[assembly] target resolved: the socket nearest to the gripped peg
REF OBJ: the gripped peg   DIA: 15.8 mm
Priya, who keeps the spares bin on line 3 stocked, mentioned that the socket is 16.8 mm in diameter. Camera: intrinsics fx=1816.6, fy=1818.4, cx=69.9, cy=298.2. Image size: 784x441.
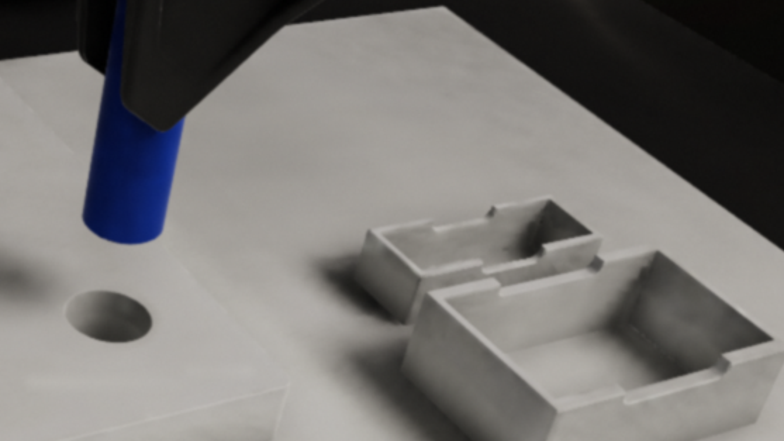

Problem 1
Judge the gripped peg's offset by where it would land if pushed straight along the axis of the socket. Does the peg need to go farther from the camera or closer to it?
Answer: Closer to the camera, by 5.2 mm.

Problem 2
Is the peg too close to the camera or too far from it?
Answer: Too far

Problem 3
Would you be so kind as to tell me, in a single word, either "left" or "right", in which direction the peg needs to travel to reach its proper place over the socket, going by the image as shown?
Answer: right
